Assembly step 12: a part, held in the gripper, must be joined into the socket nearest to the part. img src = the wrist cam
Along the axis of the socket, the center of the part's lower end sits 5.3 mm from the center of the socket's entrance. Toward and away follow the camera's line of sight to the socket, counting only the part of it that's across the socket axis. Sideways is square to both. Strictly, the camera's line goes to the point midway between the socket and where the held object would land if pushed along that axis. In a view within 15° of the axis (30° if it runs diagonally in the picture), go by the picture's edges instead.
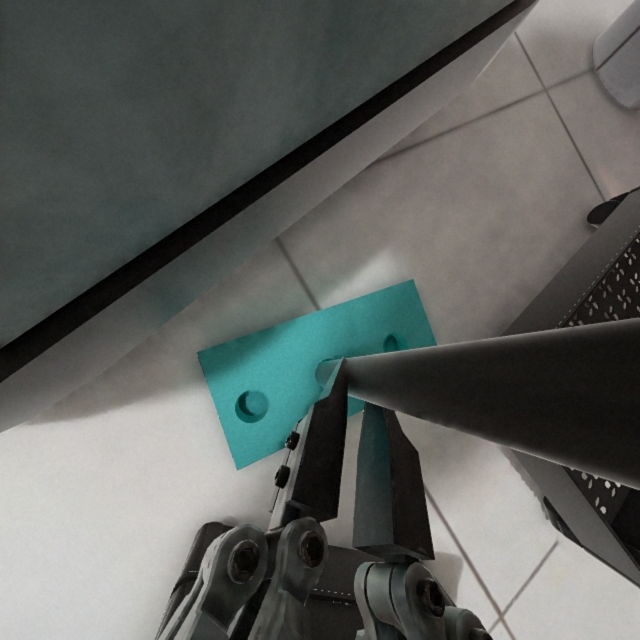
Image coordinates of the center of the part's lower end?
(327, 374)
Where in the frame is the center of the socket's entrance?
(329, 373)
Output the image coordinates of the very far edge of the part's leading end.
(338, 381)
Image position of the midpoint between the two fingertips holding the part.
(358, 368)
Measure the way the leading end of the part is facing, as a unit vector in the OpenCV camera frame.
[-0.23, 0.22, 0.95]
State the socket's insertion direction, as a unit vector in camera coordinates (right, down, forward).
[-0.21, 0.09, 0.97]
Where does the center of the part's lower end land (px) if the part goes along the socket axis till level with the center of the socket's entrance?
(325, 373)
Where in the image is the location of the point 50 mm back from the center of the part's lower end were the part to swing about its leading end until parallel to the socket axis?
(352, 390)
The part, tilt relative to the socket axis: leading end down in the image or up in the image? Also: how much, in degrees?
down, 7 degrees
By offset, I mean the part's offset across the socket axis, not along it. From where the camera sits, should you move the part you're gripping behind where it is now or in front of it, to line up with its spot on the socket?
Behind
